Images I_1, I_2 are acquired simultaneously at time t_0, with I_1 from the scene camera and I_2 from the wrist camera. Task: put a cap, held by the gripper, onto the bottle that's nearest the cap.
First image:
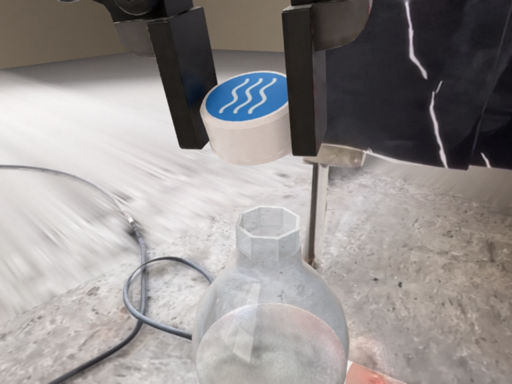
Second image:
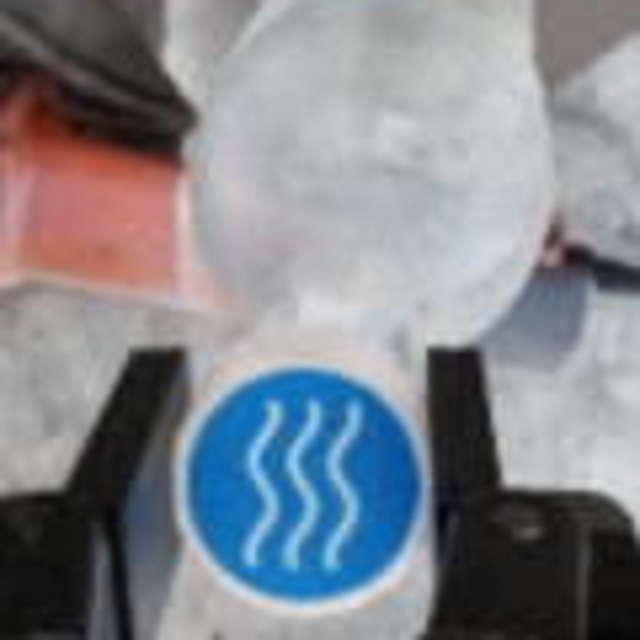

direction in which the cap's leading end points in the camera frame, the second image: [0.04, -0.01, 1.00]
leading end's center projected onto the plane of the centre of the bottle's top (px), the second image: (342, 295)
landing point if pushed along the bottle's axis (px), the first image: (259, 232)
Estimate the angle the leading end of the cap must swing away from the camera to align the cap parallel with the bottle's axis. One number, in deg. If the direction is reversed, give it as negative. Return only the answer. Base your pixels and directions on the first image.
-18
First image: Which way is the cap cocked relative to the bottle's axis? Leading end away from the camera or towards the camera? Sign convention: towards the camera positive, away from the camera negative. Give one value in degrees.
-18
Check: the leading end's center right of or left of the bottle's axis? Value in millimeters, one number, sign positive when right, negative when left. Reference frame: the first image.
-3.3
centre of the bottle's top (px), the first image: (268, 220)
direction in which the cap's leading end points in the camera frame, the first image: [0.19, 0.69, 0.69]
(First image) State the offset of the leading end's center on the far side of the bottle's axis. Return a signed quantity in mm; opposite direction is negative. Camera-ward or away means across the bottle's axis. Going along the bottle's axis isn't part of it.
-8.5
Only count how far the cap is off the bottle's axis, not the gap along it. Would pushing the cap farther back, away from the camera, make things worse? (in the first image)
No
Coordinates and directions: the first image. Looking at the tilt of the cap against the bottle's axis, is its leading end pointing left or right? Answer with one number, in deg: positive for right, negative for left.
10
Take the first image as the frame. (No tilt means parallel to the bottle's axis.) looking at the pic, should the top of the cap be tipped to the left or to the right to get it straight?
right
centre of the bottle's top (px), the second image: (339, 348)
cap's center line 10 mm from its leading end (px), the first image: (251, 106)
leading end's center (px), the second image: (309, 450)
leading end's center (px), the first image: (257, 132)
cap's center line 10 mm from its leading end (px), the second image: (304, 474)
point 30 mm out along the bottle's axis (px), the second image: (316, 470)
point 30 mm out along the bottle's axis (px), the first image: (267, 148)
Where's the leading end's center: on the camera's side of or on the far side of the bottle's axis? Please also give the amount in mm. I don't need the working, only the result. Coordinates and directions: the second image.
9.1 mm to the camera's side
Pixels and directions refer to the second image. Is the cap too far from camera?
No
